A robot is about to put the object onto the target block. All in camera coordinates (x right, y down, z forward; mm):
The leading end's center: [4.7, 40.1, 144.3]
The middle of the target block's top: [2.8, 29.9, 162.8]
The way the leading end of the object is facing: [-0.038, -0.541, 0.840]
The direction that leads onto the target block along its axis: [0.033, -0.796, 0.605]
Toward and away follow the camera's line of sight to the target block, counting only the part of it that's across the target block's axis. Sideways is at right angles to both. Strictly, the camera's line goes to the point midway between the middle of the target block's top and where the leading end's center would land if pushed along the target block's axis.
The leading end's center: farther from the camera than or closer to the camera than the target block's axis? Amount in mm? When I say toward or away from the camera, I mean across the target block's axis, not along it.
Closer, 8.6 mm

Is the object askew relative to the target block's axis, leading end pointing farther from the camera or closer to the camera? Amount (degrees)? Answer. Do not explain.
Farther, 20°

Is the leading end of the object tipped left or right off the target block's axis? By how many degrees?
Left, 4°

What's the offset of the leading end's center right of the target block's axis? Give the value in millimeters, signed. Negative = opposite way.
2.7
